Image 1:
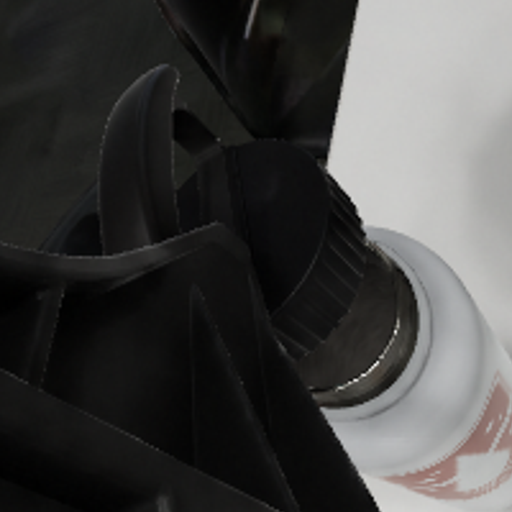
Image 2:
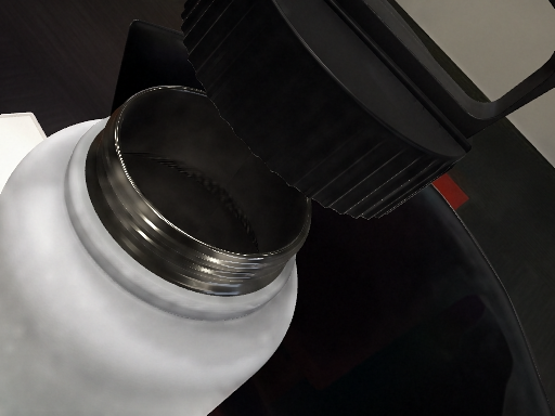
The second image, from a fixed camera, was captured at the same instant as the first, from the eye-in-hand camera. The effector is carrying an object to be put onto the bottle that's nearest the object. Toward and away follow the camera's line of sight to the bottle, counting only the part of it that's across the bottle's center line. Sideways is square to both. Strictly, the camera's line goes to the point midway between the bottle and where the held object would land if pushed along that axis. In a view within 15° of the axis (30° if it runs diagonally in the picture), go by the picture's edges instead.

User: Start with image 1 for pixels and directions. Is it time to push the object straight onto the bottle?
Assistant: No. Tilt the object's back end 7 degrees right and 6 degrees toward the bottom of the picture, pivoting on its leading end. Move the object 4.6 mm right and 4.8 mm toward the bottom of the picture. Then guide it straight on.
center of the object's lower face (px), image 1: x=268, y=266
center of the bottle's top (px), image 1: x=316, y=304
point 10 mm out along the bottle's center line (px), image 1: x=304, y=295
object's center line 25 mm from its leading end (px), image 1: x=221, y=229
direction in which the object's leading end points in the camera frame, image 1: [0.62, 0.56, 0.54]
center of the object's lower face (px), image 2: x=298, y=100
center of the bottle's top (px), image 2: x=220, y=164
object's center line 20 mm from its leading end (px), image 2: x=358, y=42
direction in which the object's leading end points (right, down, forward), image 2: [-0.65, 0.56, 0.52]
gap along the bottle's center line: 27.0 mm
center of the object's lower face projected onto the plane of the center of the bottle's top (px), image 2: x=242, y=171
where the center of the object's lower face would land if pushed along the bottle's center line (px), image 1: x=302, y=294

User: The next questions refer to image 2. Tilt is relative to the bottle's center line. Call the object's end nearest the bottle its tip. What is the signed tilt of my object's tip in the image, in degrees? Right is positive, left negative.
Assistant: -7°

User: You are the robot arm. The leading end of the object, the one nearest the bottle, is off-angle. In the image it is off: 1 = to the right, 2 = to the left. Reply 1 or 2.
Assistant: 2

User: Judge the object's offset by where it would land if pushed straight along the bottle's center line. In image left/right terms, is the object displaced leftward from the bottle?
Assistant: No

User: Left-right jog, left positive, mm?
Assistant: 5.5 mm
